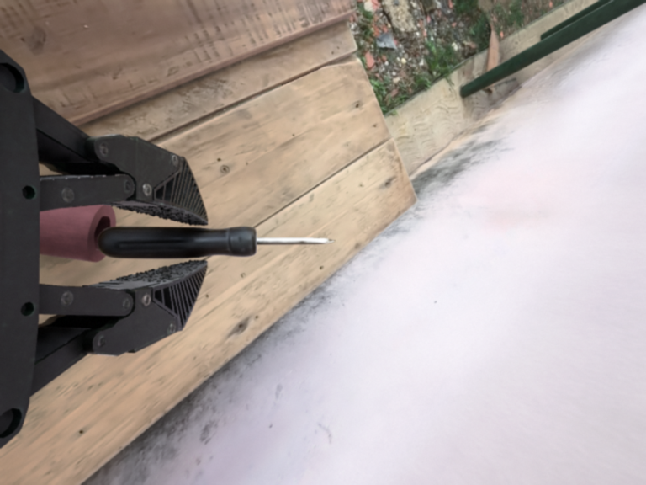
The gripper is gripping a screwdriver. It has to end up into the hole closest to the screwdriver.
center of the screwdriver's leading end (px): (99, 241)
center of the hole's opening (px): (102, 233)
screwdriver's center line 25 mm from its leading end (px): (145, 242)
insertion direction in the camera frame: [-0.96, -0.17, -0.21]
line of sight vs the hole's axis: 68.3°
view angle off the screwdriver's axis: 65.8°
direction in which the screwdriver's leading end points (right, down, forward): [-0.98, 0.00, -0.18]
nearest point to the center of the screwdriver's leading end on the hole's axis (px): (107, 234)
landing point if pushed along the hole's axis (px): (93, 241)

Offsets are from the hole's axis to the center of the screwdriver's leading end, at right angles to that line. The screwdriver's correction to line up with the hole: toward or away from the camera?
Away

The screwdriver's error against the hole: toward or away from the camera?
Toward

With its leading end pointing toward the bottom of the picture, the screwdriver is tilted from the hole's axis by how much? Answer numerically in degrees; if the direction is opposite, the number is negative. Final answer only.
9.6

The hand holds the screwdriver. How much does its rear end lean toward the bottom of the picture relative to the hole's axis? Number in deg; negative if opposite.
-9.6

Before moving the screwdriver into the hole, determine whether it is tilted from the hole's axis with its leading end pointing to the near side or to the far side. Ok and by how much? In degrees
2.5° to the far side

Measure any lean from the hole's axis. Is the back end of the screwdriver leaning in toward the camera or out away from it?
toward
